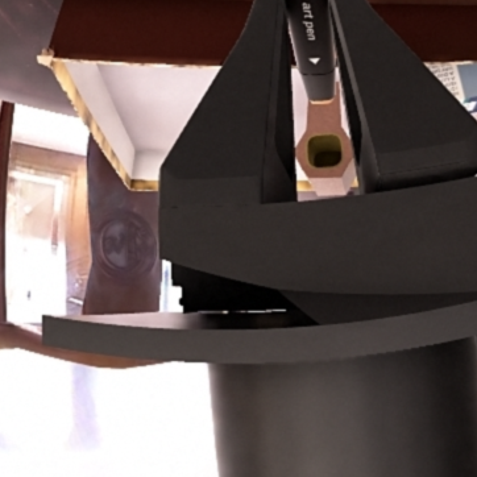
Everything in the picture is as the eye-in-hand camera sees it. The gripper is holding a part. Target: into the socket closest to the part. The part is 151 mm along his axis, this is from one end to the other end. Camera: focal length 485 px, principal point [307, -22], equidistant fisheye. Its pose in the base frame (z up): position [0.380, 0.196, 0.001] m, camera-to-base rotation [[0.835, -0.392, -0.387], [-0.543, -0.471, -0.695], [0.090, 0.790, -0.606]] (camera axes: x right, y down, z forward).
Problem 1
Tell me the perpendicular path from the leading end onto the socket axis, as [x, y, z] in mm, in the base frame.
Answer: [-6.1, 3.0, -2.0]
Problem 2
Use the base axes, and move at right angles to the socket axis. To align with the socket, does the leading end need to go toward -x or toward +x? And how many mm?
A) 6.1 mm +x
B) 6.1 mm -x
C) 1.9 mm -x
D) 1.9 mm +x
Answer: B
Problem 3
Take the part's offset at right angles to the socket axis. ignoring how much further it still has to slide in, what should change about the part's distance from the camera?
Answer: make it farther
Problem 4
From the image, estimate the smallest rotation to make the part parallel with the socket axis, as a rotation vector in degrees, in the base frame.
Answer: [3, -1, 2]
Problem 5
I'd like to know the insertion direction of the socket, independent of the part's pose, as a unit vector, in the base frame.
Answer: [-0.44, -0.90, 0.00]
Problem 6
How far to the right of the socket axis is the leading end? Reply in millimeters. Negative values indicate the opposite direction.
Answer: 6.4
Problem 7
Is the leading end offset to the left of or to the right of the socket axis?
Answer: right
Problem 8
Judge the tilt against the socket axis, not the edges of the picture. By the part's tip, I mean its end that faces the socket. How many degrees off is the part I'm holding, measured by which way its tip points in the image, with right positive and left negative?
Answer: -3°
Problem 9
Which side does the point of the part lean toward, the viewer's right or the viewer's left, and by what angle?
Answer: The viewer's left, 3°
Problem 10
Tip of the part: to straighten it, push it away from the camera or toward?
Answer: Away
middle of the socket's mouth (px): [324, 150]
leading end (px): [321, 93]
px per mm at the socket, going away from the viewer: 1.6
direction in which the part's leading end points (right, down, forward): [0.09, 0.64, 0.76]
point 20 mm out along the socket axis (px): [321, 140]
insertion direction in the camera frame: [0.12, 0.60, 0.79]
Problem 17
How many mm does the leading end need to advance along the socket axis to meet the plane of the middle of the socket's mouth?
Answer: Unclear from this far: probably 82 to 112 mm. A closer look would settle it.
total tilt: 4°
